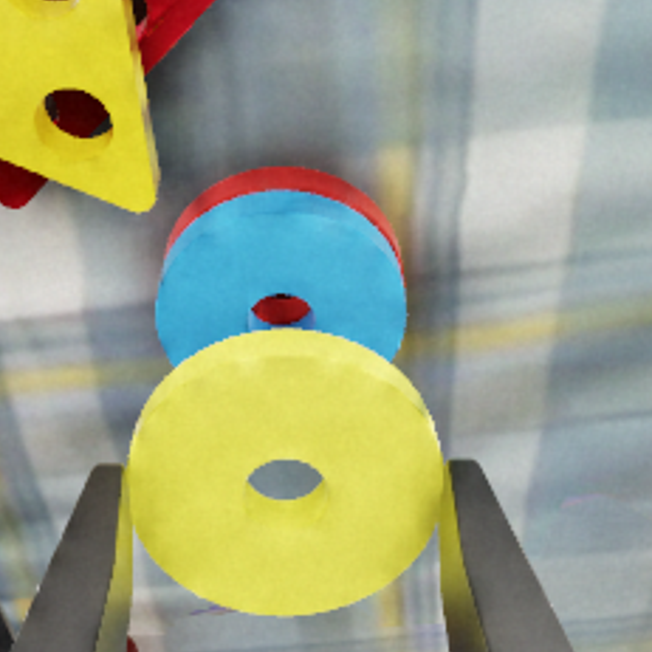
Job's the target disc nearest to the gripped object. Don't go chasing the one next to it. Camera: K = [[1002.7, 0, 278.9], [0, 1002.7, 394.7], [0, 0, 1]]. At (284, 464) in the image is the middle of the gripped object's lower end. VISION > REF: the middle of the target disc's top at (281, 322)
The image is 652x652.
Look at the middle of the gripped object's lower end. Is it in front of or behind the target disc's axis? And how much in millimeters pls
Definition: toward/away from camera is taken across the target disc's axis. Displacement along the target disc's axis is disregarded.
in front, 2.9 mm
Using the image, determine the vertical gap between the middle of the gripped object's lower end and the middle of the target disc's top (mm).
38.3 mm
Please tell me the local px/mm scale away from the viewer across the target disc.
4.6
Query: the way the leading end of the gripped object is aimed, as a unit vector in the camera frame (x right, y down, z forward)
[-0.01, -0.50, 0.87]
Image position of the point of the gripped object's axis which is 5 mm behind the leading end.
(285, 484)
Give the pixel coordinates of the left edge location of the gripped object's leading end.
(131, 468)
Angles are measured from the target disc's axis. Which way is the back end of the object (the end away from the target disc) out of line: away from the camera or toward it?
Toward it
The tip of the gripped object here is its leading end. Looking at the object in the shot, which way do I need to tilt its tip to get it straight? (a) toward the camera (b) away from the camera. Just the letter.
a
